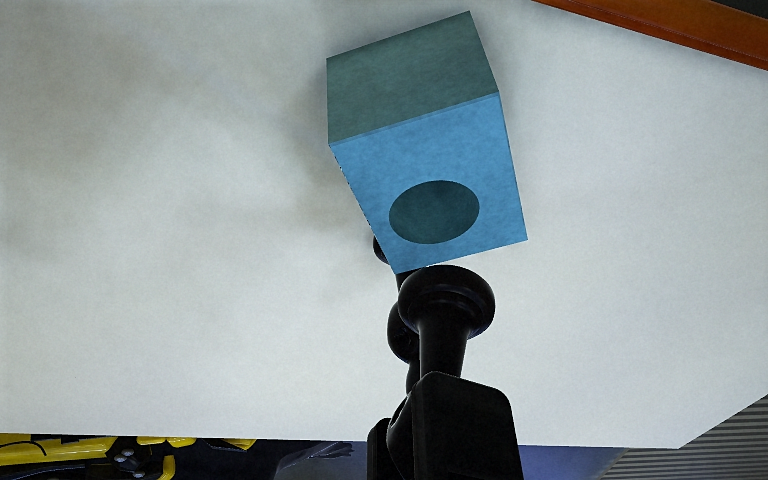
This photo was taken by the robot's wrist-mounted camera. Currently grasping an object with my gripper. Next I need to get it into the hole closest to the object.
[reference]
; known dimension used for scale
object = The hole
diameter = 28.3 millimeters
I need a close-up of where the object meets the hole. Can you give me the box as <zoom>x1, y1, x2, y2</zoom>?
<zoom>260, 70, 560, 370</zoom>
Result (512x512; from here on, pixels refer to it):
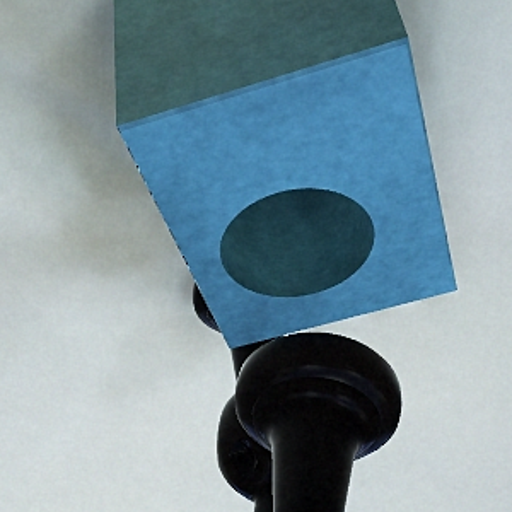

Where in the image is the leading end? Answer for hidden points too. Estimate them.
(318,386)

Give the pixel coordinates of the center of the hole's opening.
(297,245)

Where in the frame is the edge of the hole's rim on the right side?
(374,231)

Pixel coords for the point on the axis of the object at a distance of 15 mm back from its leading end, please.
(312,461)

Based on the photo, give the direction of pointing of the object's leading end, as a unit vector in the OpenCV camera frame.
[0.14, -0.67, 0.73]

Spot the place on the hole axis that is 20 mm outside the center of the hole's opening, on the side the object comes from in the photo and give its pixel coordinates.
(313,331)

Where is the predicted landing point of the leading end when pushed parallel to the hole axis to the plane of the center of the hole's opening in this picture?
(292,245)

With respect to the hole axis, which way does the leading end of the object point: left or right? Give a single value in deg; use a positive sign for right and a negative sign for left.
+11

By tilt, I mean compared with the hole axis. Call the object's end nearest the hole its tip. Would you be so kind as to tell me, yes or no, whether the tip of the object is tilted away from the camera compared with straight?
Yes

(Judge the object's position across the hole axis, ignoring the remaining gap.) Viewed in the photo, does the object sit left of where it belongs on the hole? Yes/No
Yes

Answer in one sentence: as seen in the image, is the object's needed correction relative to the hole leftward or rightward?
Its needed correction is rightward.
